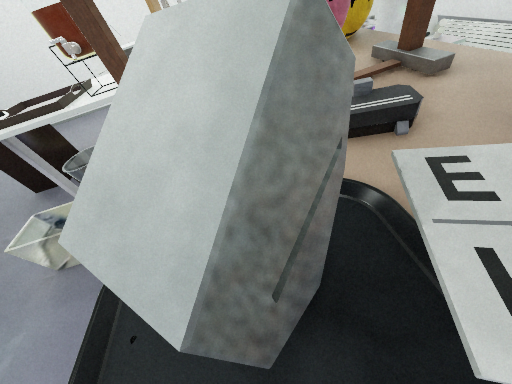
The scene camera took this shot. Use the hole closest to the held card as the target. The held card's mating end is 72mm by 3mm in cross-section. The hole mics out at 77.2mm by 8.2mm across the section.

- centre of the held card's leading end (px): (418, 223)
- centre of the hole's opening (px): (316, 201)
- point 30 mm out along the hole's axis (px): (412, 223)
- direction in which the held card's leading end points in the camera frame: [-0.95, 0.00, 0.30]
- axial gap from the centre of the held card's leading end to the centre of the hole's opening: 32 mm
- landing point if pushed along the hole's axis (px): (317, 199)
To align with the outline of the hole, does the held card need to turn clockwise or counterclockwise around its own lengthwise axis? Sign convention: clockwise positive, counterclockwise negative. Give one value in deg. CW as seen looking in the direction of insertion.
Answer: -1
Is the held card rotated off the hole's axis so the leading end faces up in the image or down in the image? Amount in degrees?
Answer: 13 degrees down
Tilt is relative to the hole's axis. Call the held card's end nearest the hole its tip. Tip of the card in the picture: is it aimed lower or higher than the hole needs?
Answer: lower
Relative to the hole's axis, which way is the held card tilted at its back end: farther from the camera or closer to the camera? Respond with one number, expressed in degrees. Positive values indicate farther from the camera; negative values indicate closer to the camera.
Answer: 12
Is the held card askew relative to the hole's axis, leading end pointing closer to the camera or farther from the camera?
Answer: closer
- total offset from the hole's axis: 1 mm
